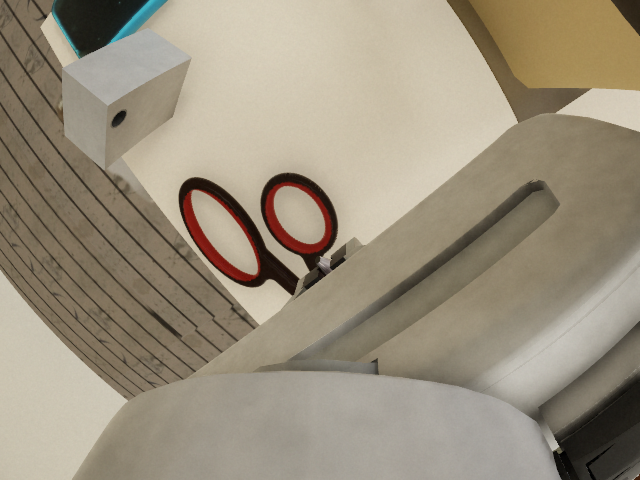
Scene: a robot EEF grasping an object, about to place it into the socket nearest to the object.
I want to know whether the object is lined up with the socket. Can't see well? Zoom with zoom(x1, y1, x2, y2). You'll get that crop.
zoom(10, 0, 360, 350)
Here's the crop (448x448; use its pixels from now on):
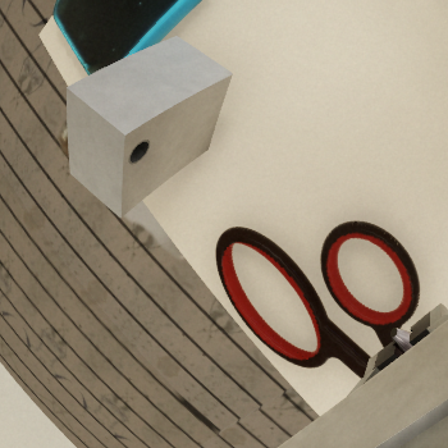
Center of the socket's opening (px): (139, 151)
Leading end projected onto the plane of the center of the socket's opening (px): (144, 140)

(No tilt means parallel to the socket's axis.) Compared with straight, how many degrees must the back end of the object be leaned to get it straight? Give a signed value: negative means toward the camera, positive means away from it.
-30°

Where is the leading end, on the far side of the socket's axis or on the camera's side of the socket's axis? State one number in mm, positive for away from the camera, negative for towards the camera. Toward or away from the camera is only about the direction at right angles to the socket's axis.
-2.8

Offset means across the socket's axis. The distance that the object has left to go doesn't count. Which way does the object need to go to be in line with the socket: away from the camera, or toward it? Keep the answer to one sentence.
It needs to go away from the camera.

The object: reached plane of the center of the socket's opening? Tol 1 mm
No
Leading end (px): (393, 332)
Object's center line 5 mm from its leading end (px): (402, 337)

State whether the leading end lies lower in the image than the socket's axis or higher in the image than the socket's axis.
Higher
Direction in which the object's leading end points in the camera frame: [-0.60, -0.44, -0.66]
